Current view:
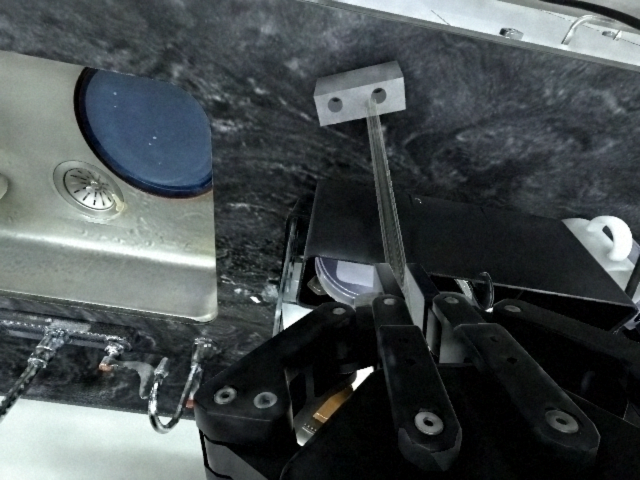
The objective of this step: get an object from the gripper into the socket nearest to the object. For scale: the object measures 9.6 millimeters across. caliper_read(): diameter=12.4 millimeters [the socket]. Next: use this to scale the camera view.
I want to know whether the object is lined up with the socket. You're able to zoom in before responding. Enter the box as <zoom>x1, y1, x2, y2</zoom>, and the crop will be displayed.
<zoom>320, 50, 420, 150</zoom>
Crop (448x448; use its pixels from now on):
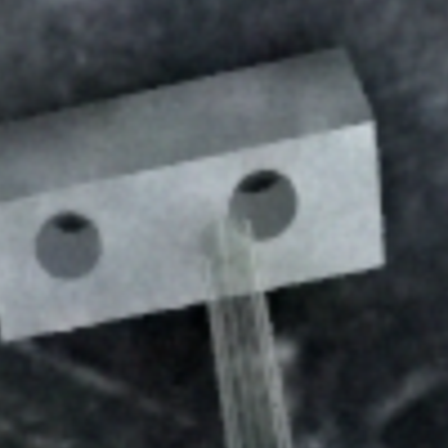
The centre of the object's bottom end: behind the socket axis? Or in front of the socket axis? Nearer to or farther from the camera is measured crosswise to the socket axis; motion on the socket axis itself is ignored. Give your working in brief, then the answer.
Leading end at [226, 237], socket at [263, 205]
Gap along the axis ≈ 3.5 mm
Pushed straight in, it lands at [225, 231]
Its miss has a component of 14.7 px away from the viewer
Scale that way ≈ 5.58 px/mm
Offset = 14.7 / 5.58 = 2.6 mm
So: Behind
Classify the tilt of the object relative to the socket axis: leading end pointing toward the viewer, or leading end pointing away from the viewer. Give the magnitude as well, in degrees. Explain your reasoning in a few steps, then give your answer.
Leading end at [226, 237]
50 mm back along its center line: [250, 388]
If it were straight, that would be at [243, 351]
The difference has a component of 38.4 px away from the viewer
At about 6.04 px/mm, that's 38.4 / 6.04 = 6.4 mm
Its back end leans asin(6.4 / 50) = 7° that way, so its leading end points toward the viewer
So: 7 degrees toward
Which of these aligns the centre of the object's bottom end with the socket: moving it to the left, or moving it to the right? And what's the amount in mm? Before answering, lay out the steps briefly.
Leading end at [226, 237], socket at [263, 205]
Gap along the axis ≈ 3.5 mm
Pushed straight in, it lands at [225, 231]
Its miss has a component of 42.1 px to the left
Scale that way ≈ 5.71 px/mm
Offset = 42.1 / 5.71 = 7.4 mm
So: 7.4 mm right
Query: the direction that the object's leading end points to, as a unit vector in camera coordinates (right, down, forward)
[0.02, -0.74, 0.67]
